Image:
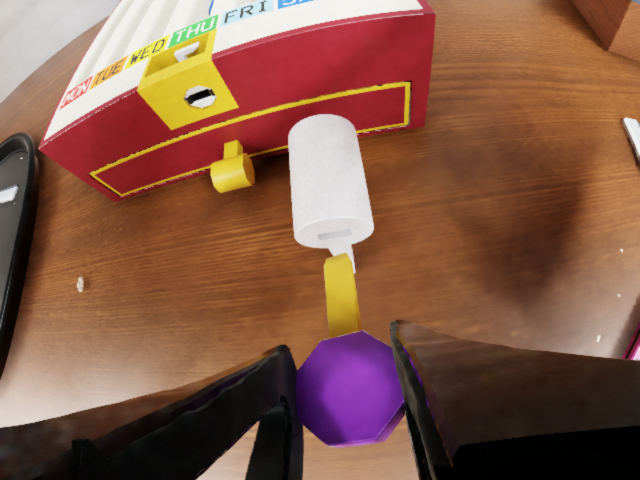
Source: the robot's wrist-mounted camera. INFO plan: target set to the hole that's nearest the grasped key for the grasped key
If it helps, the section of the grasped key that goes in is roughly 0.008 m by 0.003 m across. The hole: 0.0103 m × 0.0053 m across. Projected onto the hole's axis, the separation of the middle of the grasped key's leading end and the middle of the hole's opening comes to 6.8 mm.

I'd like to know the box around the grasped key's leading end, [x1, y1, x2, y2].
[325, 250, 348, 261]
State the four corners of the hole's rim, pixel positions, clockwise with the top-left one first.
[316, 234], [350, 229], [352, 235], [319, 240]
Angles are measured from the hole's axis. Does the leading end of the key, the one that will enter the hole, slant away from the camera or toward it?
away
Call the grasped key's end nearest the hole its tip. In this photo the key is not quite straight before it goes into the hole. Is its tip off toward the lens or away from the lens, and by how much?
Away from the lens, 22.5°
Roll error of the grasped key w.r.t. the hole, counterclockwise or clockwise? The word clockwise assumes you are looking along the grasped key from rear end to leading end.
Counterclockwise
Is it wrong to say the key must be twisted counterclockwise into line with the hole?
Yes
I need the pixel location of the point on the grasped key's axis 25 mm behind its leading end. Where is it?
[345, 331]
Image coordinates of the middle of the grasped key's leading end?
[336, 256]
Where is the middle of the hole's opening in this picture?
[334, 234]
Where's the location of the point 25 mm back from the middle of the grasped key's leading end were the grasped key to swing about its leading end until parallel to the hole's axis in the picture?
[346, 340]
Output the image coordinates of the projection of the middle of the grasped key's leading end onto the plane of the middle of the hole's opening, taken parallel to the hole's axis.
[334, 235]
